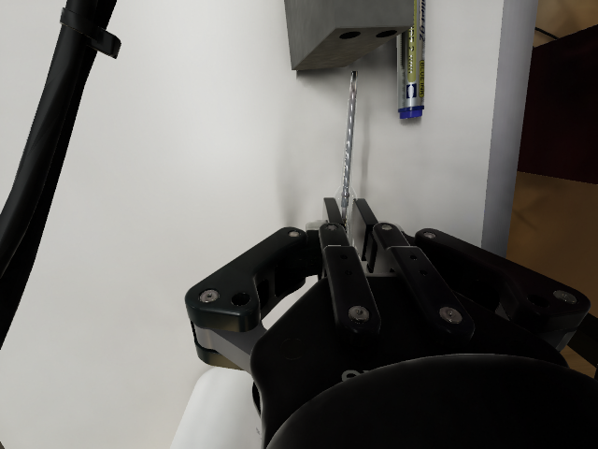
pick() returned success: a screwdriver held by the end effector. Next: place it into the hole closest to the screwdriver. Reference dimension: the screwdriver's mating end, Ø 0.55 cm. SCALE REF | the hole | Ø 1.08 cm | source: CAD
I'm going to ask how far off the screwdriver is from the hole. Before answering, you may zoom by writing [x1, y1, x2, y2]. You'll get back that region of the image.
[300, 20, 420, 140]
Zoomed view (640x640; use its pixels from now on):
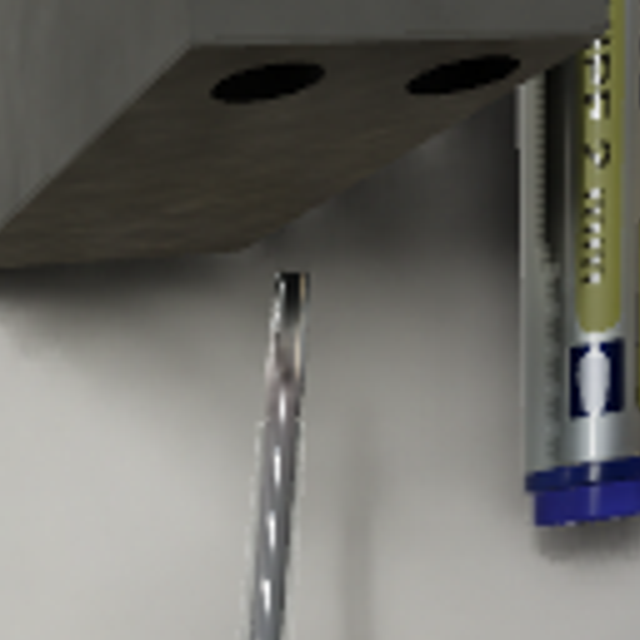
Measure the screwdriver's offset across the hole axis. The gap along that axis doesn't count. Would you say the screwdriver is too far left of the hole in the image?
No
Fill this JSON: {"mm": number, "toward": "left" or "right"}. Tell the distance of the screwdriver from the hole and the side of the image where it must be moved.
{"mm": 2, "toward": "left"}
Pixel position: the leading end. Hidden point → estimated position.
(293, 273)
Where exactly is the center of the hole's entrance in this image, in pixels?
(267, 83)
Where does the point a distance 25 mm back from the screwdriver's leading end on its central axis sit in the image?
(273, 538)
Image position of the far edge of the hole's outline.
(268, 99)
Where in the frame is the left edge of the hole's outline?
(210, 94)
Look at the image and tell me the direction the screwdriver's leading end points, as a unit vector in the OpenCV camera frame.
[0.03, -0.96, -0.27]
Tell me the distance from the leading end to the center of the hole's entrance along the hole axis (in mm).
16 mm
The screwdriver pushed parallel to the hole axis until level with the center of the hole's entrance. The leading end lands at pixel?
(284, 86)
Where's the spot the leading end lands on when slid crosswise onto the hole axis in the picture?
(276, 272)
